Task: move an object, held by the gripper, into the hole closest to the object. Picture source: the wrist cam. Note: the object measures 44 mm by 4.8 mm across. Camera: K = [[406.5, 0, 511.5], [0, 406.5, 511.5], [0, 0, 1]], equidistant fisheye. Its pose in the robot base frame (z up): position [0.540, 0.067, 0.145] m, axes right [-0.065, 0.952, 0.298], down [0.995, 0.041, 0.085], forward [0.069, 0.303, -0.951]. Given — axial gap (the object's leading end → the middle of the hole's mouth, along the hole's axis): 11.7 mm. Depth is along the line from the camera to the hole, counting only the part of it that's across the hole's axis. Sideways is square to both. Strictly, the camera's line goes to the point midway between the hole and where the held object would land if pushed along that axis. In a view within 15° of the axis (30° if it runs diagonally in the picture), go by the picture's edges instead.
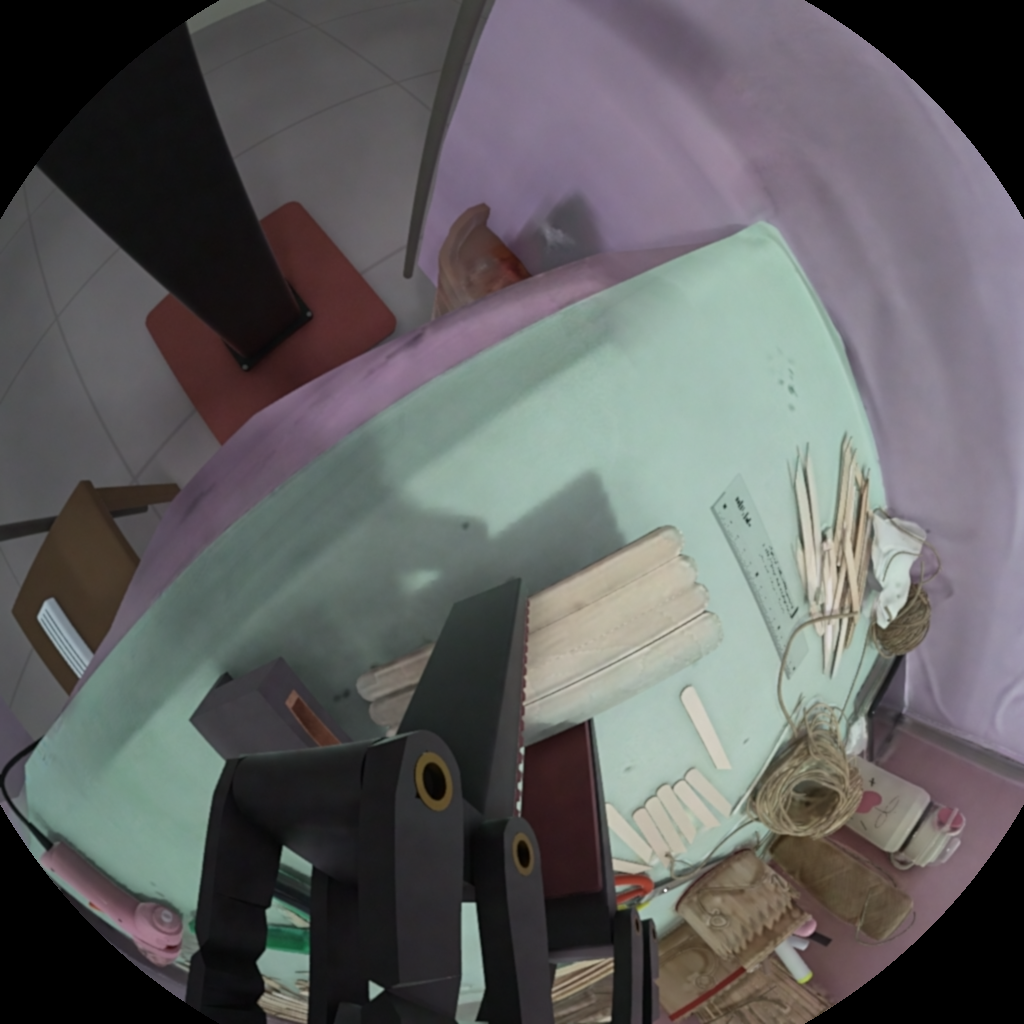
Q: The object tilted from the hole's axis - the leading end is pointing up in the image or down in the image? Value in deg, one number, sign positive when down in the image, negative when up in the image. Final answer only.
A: -1
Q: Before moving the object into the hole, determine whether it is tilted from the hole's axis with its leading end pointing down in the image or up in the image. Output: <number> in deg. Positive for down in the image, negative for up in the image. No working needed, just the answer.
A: -1
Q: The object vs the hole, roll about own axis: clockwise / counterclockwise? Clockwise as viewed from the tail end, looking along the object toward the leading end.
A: Clockwise
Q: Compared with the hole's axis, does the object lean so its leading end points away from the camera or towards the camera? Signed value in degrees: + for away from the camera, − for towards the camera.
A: 1
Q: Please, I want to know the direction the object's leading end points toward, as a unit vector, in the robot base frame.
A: [0.52, -0.82, -0.26]
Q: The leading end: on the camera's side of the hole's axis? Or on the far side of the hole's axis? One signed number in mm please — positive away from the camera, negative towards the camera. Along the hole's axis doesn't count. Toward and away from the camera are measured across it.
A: 12.7
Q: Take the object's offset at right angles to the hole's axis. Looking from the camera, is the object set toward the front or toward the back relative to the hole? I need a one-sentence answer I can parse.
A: It is set toward the back.
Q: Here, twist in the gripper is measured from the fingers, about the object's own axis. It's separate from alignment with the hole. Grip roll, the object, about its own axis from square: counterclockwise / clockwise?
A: Clockwise
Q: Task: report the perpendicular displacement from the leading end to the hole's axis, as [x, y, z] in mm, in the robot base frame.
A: [-2.8, -5.3, 11.5]
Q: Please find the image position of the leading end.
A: (384, 732)
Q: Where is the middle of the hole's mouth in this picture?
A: (341, 755)
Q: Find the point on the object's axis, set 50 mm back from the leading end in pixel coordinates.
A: (516, 680)
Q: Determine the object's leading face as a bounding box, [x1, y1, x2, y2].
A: [353, 680, 415, 777]
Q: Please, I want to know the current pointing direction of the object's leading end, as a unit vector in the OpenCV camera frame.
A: [-0.89, 0.46, 0.04]
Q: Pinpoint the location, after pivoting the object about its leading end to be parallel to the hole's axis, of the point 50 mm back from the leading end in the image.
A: (515, 677)
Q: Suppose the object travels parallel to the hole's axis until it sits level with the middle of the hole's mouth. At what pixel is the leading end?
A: (358, 741)
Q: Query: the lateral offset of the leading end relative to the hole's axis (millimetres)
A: 13.0 mm
